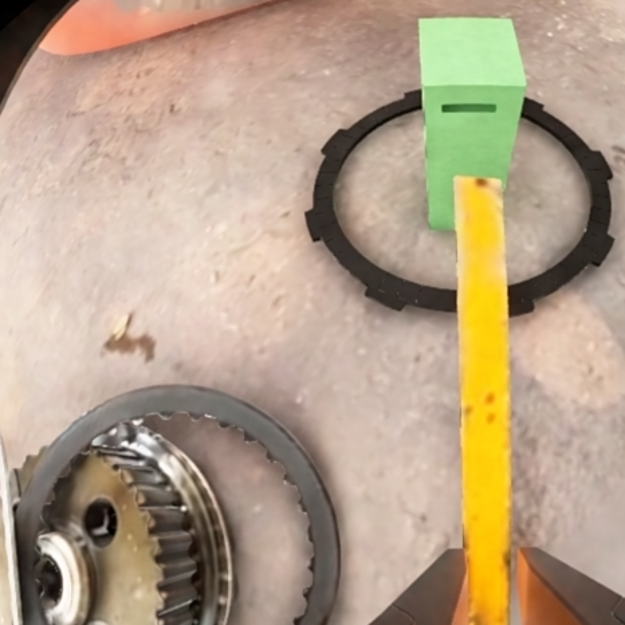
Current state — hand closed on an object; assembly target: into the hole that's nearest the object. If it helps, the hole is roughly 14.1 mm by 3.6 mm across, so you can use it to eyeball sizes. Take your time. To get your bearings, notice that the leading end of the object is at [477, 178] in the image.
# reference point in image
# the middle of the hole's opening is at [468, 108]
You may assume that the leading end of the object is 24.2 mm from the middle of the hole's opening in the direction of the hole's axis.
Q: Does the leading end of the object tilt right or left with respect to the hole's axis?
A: Right

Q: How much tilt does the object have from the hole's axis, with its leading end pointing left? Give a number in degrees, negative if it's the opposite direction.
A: -2

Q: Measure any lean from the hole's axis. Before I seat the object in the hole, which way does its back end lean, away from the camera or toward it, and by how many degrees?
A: Away from the camera, by 5 degrees.

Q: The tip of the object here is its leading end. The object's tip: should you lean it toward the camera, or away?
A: away

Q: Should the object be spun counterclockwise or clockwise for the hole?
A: Counterclockwise

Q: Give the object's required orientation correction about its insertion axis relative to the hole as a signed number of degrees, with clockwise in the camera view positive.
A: -8°

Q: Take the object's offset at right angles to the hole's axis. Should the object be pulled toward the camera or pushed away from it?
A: pulled

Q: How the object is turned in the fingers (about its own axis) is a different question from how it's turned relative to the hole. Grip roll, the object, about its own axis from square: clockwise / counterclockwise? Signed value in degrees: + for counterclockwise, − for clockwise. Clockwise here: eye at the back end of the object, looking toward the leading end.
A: -9
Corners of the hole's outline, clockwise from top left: [441, 104], [497, 104], [495, 112], [441, 112]
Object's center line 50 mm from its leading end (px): [486, 366]
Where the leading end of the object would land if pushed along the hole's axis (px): [470, 113]
